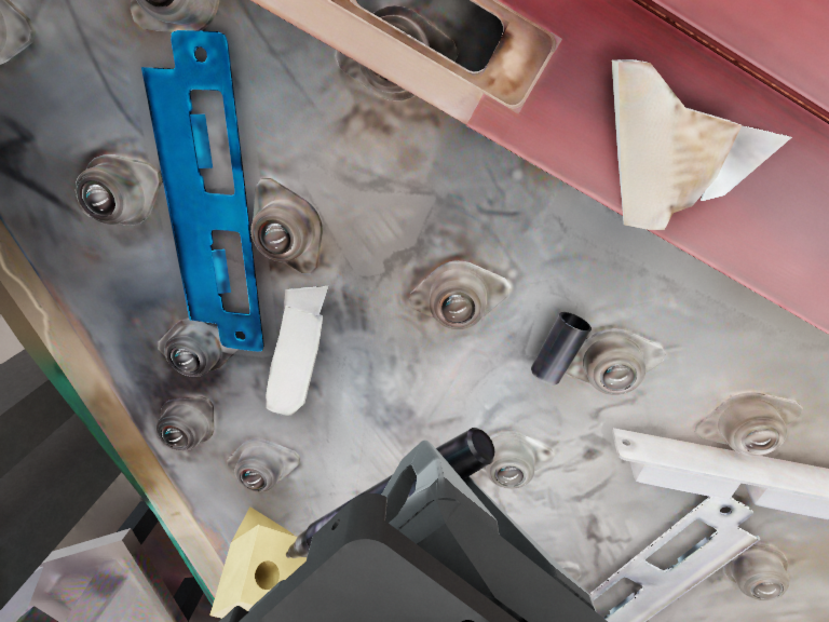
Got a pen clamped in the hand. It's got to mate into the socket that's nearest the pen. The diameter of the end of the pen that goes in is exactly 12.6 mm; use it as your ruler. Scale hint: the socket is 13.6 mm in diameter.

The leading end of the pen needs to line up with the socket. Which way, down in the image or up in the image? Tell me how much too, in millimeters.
4.0 mm down
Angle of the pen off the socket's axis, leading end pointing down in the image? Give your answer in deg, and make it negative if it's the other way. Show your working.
Leading end at (287, 555)
50 mm back along its center line: (342, 524)
If it were straight, that would be at (338, 527)
The difference has a component of 1.7 px up in the image
At about 2.3 px/mm, that's 1.7 / 2.3 = 0.7 mm
Its tail end leans asin(0.7 / 50) = 1° that way, so its leading end points down in the image
Answer: 1
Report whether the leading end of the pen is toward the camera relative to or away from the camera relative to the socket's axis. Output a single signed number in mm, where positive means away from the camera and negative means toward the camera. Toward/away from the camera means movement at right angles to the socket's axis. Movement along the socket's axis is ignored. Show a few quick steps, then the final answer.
Leading end at (287, 555), socket at (267, 575)
Gap along the axis ≈ 14.2 mm
Pushed straight in, it lands at (274, 562)
Its miss has a component of 11.4 px away from the camera
Scale that way ≈ 1.86 px/mm
Offset = 11.4 / 1.86 = 6.1 mm
Answer: 6.1
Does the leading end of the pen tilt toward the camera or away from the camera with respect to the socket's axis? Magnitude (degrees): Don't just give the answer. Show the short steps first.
If it were straight, the pen would be seen about 29° from end-on
It's seen about 32° from end-on
Its tail end leans 32 - 29 = 3° away from the camera, so its leading end points toward the camera
Answer: 3 deg toward
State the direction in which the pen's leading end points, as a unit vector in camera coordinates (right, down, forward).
[-0.64, 0.54, 0.54]
